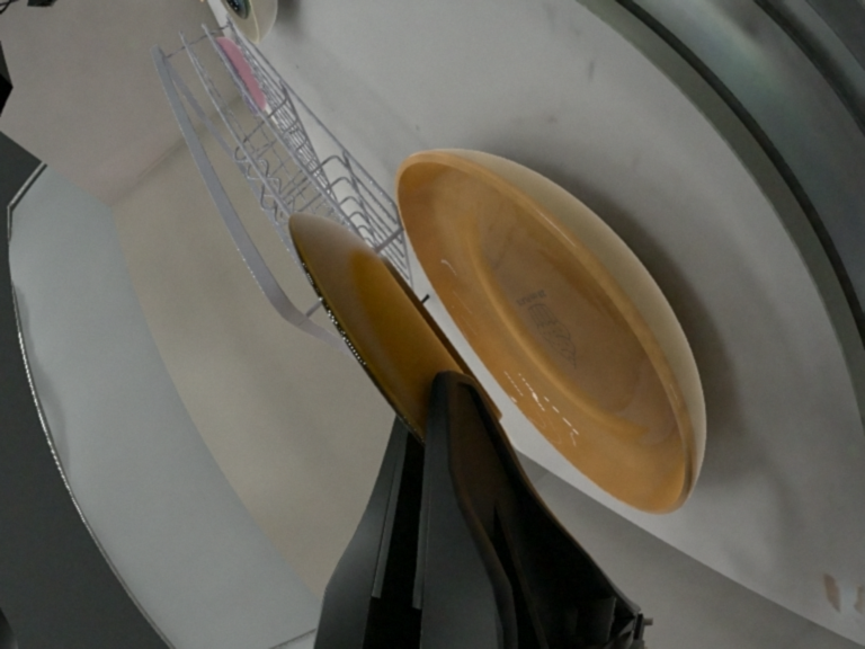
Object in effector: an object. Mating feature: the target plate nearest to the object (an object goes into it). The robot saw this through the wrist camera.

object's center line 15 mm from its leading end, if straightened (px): (415,356)
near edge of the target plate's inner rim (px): (619,310)
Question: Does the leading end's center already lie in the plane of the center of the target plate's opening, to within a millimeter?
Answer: no
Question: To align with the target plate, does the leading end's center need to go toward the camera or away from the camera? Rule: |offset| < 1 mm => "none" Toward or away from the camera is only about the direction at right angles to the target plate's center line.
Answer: away
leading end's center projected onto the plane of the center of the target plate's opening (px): (490,301)
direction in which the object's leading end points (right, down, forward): [0.81, -0.59, 0.00]
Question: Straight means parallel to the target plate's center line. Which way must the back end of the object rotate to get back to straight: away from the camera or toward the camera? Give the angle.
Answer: Toward the camera, 7°
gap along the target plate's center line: 2.48 cm
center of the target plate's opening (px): (518,353)
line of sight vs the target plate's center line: 75°
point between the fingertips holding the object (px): (465,398)
